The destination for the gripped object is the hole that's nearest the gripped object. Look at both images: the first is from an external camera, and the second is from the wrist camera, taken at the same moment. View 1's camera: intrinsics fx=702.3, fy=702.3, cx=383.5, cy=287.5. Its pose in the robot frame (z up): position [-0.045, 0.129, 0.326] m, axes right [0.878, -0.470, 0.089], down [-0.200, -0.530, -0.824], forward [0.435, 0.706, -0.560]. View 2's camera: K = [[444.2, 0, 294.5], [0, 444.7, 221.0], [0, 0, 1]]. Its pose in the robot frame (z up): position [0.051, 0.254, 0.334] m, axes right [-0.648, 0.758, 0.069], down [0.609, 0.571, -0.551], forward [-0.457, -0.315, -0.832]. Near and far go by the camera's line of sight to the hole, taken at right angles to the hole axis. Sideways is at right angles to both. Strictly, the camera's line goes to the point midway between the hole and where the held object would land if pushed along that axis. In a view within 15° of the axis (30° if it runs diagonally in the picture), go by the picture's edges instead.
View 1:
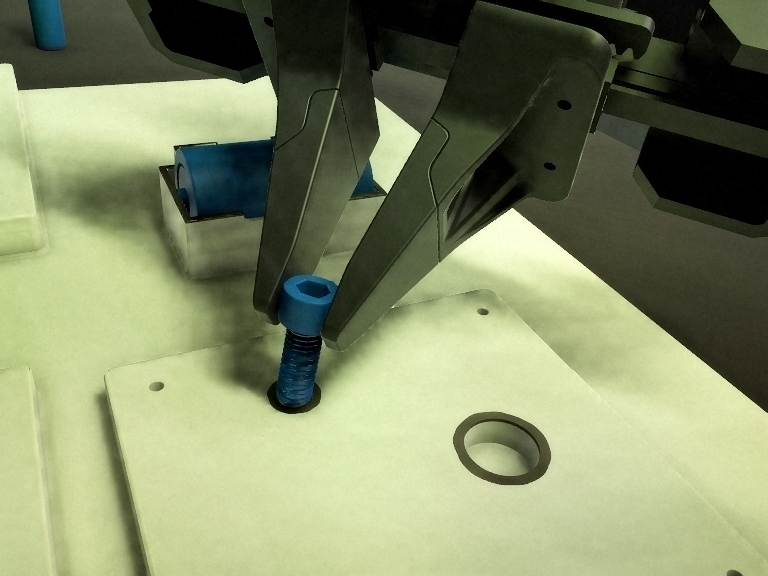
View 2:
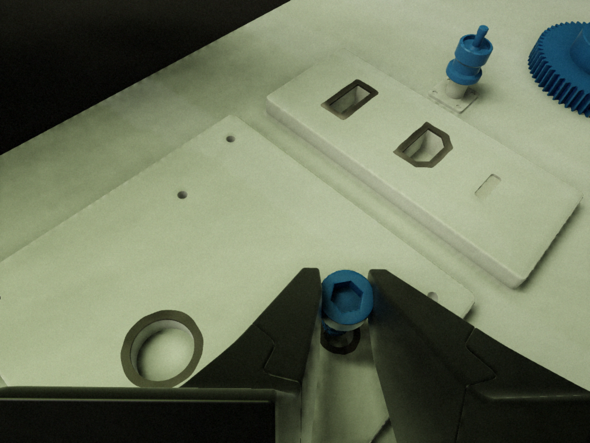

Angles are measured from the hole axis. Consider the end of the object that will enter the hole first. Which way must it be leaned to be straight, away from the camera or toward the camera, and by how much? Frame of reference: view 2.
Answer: Toward the camera, 10°

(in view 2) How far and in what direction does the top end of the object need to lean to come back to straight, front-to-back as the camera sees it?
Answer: 10° away from the camera

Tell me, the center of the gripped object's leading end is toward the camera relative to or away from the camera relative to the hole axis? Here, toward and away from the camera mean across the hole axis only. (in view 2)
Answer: Away
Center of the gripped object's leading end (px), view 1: [293, 395]
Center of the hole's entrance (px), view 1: [294, 394]
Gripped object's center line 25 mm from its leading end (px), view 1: [310, 301]
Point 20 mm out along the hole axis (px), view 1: [296, 326]
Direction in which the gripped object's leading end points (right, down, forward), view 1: [-0.21, 0.87, 0.44]
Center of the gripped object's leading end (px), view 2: [336, 321]
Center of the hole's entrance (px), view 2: [338, 332]
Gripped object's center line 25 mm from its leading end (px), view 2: [345, 299]
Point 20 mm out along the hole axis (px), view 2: [350, 304]
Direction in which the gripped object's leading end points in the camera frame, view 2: [0.00, 0.41, 0.91]
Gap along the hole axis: 2.0 mm
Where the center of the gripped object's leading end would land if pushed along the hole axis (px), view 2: [335, 323]
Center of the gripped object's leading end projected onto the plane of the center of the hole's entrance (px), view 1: [293, 401]

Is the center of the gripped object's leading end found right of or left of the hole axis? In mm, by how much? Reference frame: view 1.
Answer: Left, 0.3 mm

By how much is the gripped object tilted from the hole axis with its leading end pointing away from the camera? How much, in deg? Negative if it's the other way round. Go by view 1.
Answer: -7

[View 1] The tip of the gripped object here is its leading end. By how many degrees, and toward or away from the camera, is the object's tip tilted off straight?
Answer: 7 degrees, toward the camera.
